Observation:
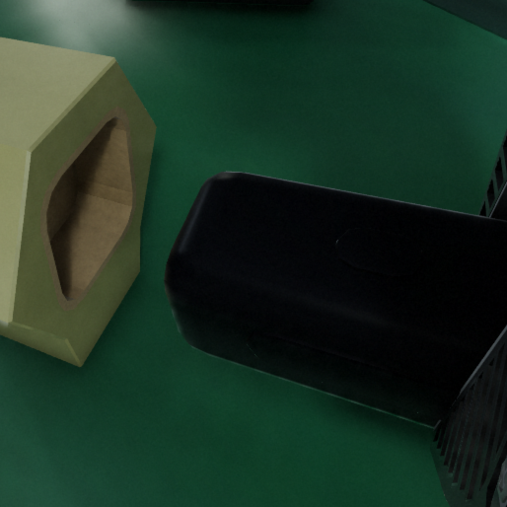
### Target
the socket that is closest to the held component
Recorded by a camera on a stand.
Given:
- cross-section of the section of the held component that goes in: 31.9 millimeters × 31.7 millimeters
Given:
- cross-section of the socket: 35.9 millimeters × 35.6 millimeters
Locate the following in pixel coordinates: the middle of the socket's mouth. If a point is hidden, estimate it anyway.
[95, 209]

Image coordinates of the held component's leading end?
[191, 255]

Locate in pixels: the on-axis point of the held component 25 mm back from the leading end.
[311, 286]

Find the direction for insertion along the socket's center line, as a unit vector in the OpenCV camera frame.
[-0.89, -0.24, 0.39]

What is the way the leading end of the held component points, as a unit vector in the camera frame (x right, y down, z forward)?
[-0.88, -0.19, 0.44]

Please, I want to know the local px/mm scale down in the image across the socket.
4.3

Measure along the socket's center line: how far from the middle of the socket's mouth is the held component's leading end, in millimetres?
25.6 mm

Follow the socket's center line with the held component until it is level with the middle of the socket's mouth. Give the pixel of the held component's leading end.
[87, 224]

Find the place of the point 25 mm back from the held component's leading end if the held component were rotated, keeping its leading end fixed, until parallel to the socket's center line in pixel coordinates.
[310, 291]

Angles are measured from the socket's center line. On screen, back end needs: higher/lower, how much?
Lower, 2.4°

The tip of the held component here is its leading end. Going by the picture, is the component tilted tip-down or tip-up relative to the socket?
tip-down

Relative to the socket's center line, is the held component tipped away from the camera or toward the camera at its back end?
toward

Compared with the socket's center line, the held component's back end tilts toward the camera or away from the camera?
toward

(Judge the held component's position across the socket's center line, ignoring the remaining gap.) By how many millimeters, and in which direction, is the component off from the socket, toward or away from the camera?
2.0 mm toward the camera

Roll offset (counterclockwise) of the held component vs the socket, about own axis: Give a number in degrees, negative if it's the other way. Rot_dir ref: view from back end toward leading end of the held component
+9.6

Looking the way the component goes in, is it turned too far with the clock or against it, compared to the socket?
Against it
